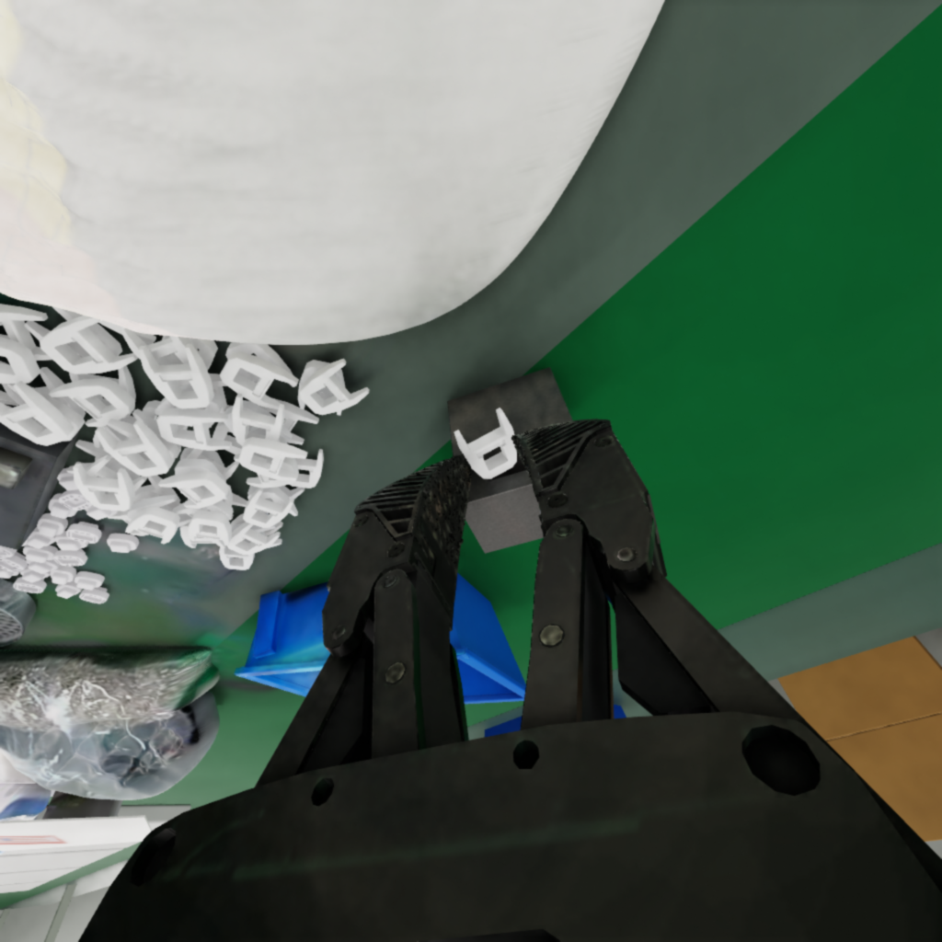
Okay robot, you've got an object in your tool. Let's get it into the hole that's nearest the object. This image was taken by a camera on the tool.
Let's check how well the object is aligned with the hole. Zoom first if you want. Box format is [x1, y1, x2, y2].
[450, 410, 590, 550]
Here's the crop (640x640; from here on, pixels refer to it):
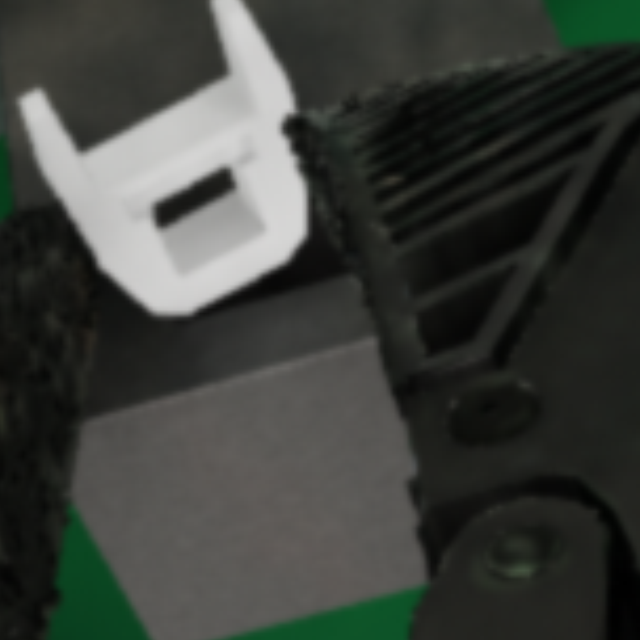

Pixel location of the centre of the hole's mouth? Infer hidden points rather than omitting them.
(276,257)

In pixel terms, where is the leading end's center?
(224,268)

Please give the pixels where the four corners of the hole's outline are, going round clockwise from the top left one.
(149,259), (390,186), (411,255), (160,329)

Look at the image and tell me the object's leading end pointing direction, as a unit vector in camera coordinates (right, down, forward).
[0.30, 0.59, 0.75]

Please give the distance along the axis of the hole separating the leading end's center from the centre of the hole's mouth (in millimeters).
1.5

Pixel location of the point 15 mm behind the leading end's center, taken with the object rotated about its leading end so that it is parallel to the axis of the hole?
(181,164)

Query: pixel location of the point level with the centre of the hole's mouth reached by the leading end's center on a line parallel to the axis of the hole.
(228,277)

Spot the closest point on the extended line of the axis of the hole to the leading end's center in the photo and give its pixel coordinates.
(272,247)

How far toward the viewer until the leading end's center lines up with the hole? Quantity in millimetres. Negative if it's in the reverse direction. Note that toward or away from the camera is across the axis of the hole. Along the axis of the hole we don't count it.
-0.2

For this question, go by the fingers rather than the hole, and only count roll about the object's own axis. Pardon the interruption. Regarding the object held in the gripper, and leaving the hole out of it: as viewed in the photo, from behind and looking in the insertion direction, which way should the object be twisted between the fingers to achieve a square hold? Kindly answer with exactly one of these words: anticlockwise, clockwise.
clockwise

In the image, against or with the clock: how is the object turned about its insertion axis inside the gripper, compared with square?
against the clock

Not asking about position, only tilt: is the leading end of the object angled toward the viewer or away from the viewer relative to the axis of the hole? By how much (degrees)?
4° away

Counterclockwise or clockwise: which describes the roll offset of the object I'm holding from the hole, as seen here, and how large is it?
Counterclockwise, 15°.

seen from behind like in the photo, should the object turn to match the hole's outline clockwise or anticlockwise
clockwise
